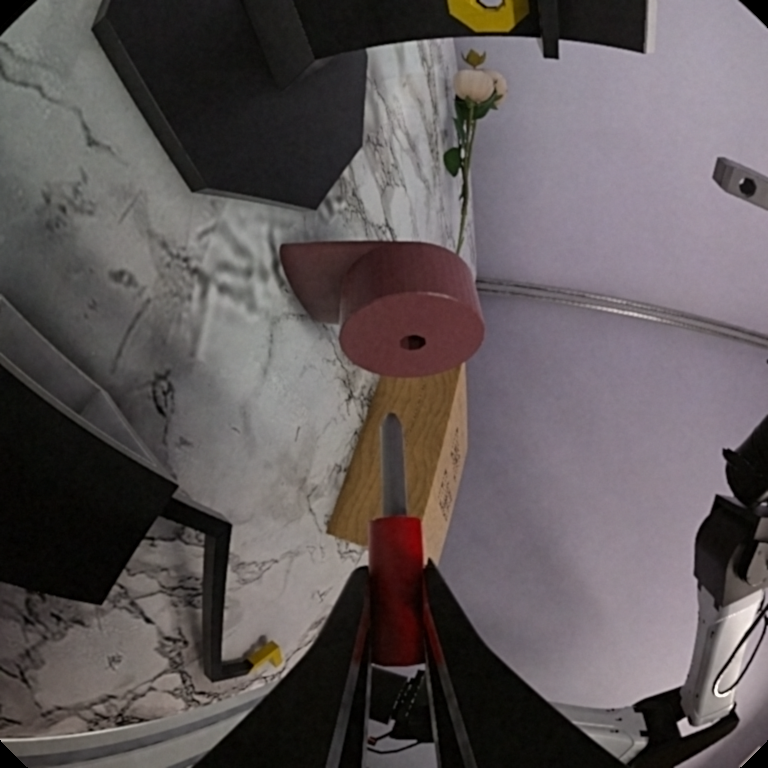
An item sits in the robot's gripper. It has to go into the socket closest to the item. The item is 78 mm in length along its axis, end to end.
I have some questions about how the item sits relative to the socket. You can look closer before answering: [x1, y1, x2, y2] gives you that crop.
[250, 300, 490, 540]
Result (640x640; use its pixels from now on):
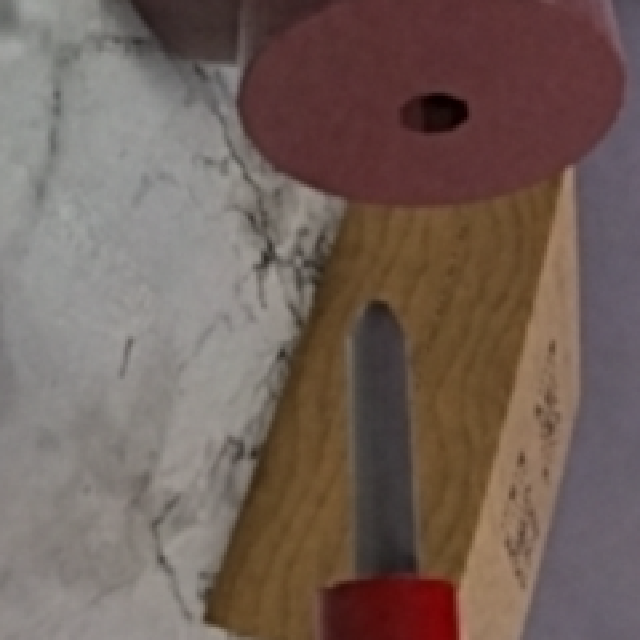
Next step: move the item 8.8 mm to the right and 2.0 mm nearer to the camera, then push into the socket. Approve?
No. Tilt the item's tail end 6 degrees further from the camera, pivoting on its leading end. Then make that move, and push it straight in.
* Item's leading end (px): [376, 304]
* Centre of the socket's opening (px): [433, 114]
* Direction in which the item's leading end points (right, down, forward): [-0.03, -0.83, 0.56]
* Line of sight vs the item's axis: 61 degrees
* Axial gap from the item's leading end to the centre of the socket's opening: 26.8 mm
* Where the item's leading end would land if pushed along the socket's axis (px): [370, 126]
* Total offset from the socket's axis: 9.0 mm
